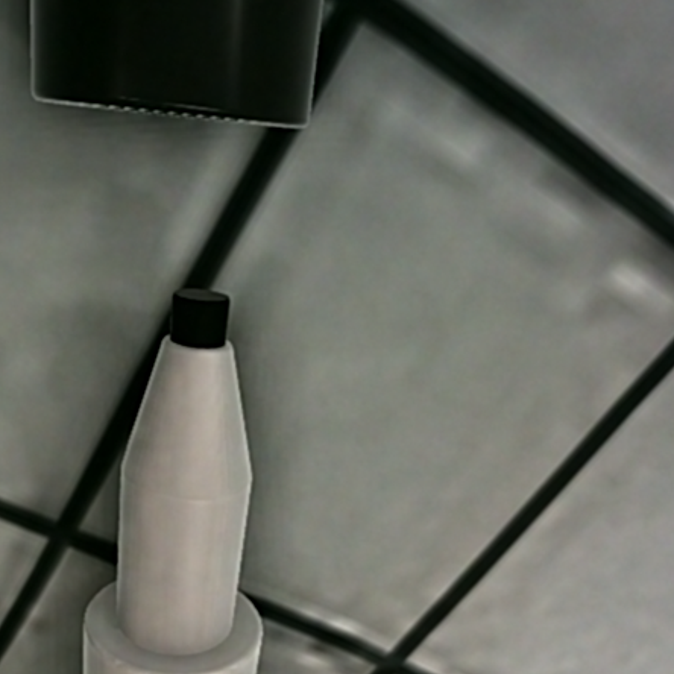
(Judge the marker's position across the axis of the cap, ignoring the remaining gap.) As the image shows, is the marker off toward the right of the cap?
Yes
